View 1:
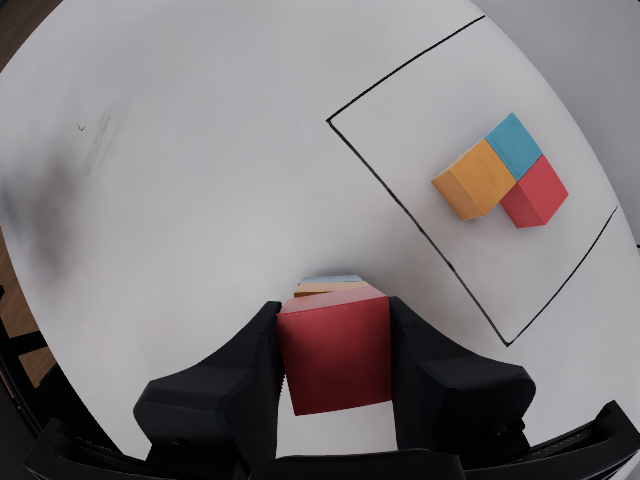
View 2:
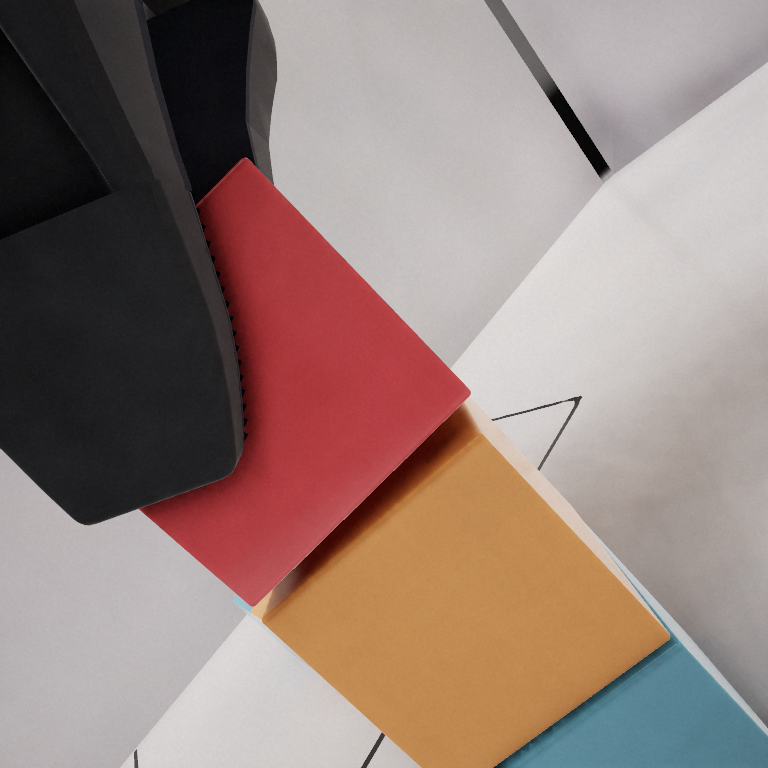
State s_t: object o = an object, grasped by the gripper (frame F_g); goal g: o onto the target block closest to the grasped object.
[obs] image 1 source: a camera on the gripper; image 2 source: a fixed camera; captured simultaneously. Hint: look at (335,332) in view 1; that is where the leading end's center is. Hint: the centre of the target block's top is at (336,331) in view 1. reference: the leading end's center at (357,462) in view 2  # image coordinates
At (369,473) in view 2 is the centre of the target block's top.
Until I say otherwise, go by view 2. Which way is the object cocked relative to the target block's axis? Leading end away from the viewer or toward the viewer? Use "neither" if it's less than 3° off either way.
neither
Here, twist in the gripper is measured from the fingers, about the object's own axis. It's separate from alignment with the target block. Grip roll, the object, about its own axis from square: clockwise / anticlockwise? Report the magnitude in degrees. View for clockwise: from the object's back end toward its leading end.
8° anticlockwise
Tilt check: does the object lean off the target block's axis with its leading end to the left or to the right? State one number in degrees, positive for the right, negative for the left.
1
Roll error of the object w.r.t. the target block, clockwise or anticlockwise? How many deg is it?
8° anticlockwise
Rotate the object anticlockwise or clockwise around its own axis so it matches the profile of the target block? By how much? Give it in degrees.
8° clockwise
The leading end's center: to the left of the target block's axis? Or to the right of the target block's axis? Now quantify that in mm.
0 mm
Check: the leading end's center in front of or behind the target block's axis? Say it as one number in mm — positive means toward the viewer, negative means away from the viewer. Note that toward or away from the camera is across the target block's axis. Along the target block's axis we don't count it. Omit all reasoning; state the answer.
0
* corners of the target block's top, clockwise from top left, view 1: (292,291), (377,289), (376,366), (296,369)
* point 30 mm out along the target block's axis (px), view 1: (338,351)
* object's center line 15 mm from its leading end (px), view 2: (292,399)
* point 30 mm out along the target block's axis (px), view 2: (240,343)
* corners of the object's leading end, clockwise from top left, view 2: (285,504), (424,367), (474,393), (251,611)
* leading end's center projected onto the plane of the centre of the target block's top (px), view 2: (369,474)
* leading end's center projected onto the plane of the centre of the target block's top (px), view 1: (335,331)
